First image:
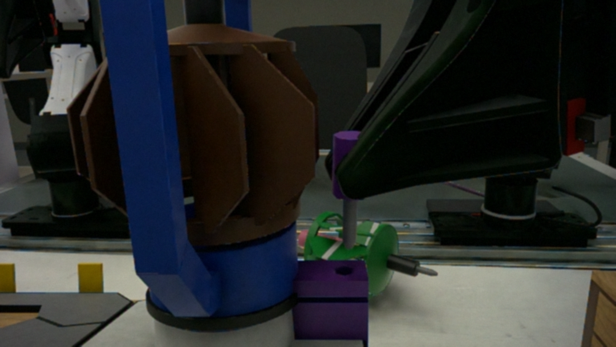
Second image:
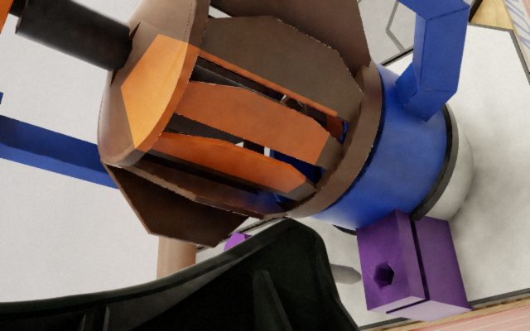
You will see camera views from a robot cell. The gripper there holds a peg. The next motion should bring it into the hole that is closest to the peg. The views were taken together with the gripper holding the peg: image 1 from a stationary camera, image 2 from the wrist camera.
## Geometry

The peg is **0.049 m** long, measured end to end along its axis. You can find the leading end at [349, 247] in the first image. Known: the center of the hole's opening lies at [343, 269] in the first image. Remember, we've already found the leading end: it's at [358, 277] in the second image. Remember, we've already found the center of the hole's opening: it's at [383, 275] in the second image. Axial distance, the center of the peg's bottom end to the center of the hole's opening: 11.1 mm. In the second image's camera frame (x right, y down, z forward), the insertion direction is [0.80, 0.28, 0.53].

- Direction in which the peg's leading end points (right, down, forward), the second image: [0.83, 0.23, 0.51]
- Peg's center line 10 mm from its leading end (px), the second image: [336, 273]
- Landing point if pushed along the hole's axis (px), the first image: [349, 271]
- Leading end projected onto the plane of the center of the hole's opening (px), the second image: [380, 282]
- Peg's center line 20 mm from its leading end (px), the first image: [350, 203]
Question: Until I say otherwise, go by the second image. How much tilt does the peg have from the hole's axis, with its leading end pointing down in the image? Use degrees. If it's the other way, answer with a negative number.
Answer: -3
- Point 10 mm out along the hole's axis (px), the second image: [363, 270]
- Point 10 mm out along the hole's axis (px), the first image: [343, 248]
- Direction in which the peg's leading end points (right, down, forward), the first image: [0.00, 0.95, 0.31]
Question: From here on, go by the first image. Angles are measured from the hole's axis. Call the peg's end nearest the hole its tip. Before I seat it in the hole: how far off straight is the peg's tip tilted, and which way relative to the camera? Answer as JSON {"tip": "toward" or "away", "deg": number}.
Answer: {"tip": "away", "deg": 3}
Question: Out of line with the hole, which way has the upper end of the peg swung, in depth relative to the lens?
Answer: Toward the lens
